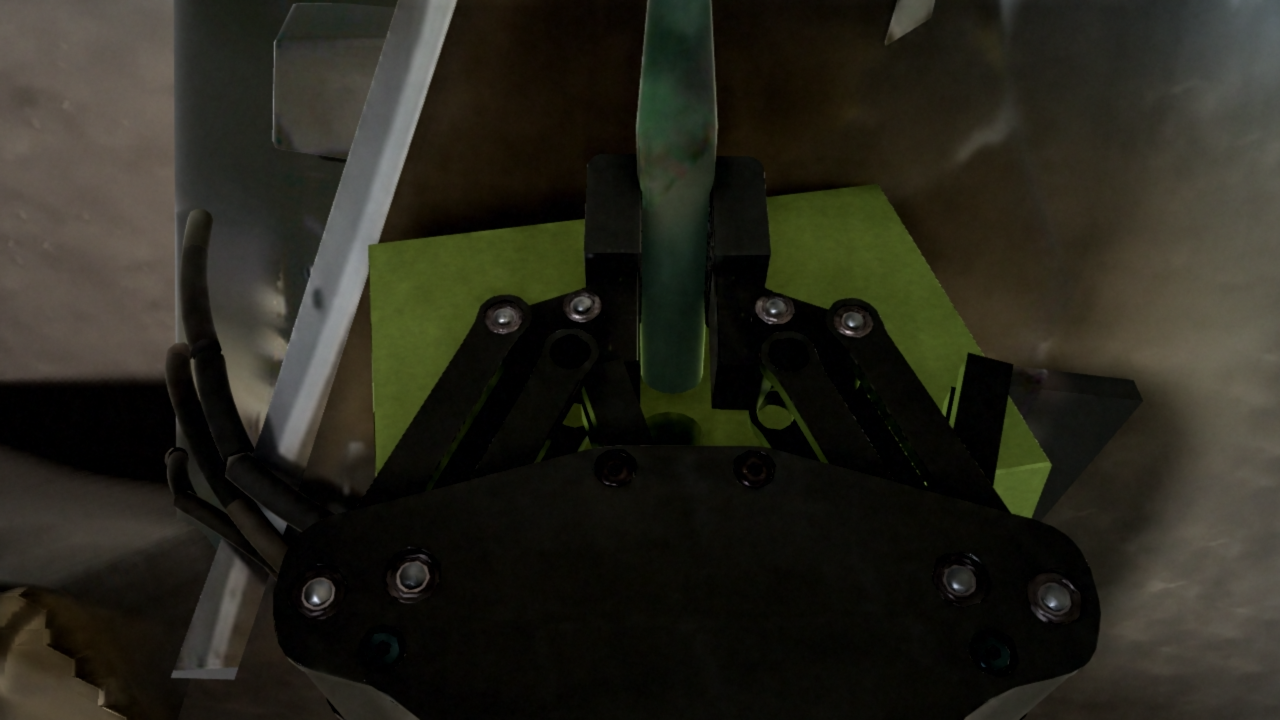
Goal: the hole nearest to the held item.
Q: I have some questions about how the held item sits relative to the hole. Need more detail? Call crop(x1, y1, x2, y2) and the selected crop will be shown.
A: crop(500, 160, 840, 500)
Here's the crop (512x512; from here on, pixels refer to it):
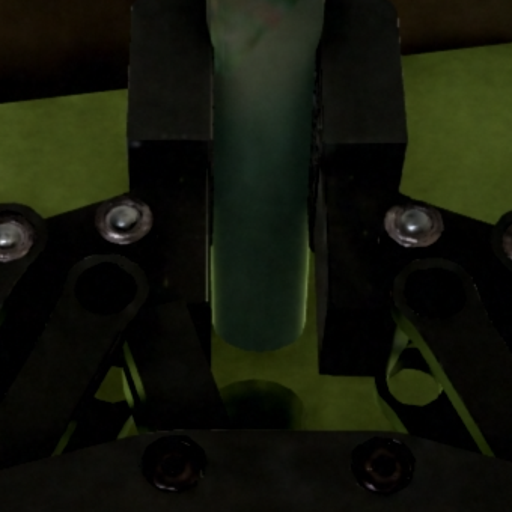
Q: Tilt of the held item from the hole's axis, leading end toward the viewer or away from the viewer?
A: toward
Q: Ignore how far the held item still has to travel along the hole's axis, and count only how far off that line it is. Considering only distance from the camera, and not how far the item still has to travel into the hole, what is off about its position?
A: It is too far from the camera
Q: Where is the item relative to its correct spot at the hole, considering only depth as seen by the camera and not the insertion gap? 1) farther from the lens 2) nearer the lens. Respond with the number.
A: 1
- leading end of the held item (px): (258, 329)
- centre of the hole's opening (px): (255, 415)
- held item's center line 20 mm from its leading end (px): (261, 176)
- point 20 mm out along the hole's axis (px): (258, 287)
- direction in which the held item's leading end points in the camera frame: [0.00, 0.78, 0.62]
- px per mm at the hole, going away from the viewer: 6.5
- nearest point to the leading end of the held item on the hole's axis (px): (257, 333)
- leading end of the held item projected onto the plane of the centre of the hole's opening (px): (256, 411)
